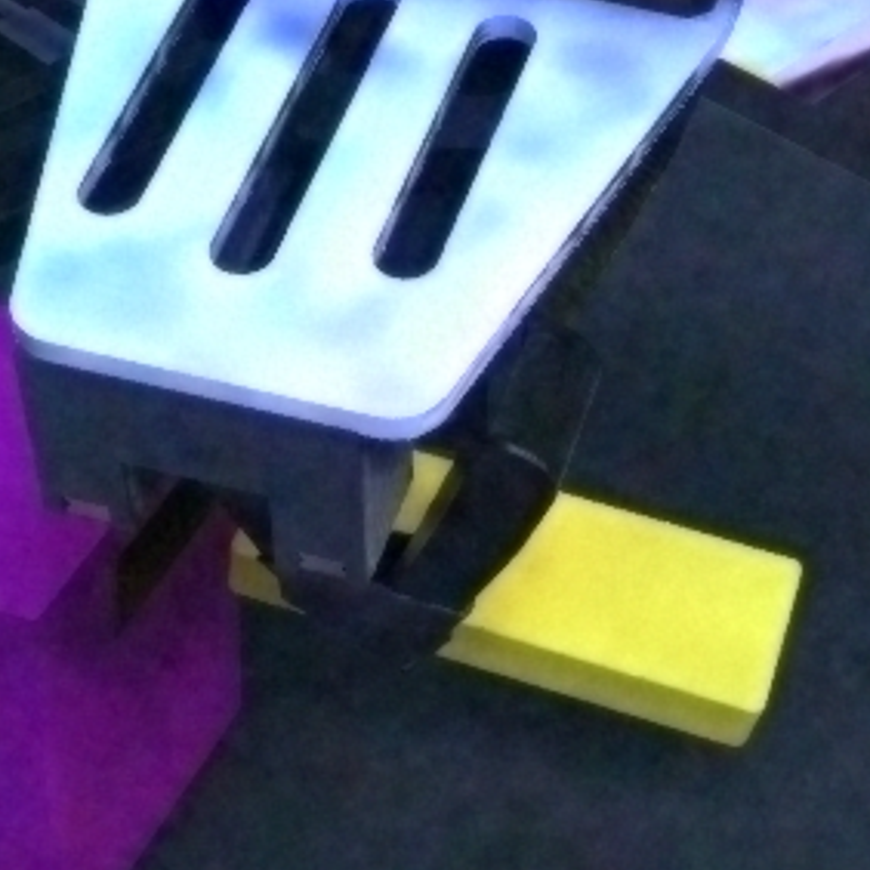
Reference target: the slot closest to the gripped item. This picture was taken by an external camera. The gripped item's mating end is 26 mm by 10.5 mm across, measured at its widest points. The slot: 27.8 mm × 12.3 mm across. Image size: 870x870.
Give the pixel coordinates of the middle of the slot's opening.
[165, 535]
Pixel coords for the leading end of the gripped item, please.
[256, 500]
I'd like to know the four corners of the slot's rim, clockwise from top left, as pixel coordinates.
[209, 441], [211, 510], [120, 632], [115, 562]
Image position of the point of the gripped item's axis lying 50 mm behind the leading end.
[593, 601]
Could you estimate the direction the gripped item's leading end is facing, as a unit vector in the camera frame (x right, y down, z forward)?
[-0.95, -0.29, 0.14]
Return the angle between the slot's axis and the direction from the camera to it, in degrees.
69°
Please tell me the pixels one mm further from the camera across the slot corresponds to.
2.7
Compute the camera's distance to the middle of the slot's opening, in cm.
36.0 cm
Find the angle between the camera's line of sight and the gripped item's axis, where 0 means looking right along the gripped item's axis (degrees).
78°
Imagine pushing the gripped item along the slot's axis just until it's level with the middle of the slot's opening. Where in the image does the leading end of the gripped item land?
[230, 493]
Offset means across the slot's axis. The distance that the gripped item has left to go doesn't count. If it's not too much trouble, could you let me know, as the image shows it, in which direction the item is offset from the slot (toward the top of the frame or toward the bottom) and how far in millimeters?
Toward the top of the frame, 8.2 mm
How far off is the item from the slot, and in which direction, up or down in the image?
8.2 mm up
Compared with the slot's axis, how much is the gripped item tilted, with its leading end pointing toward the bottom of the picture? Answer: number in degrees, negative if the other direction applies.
0
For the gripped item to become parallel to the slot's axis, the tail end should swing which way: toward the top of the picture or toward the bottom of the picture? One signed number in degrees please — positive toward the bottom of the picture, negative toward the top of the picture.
0
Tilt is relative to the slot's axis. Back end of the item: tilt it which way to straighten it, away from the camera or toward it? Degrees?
Toward the camera, 8°
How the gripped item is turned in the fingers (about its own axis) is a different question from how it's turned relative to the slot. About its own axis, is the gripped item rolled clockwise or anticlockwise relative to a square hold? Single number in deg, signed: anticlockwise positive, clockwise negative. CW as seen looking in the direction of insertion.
3
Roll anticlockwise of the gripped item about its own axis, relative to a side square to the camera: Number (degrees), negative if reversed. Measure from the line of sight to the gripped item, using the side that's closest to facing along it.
-35
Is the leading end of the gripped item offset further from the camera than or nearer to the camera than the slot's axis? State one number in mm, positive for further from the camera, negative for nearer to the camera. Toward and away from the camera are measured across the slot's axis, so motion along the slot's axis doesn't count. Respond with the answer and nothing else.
19.7
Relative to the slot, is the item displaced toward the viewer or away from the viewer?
Away from the viewer
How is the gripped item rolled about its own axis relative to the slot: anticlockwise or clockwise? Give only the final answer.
Anticlockwise
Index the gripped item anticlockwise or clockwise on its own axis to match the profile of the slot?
Clockwise
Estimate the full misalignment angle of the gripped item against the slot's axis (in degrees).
8°
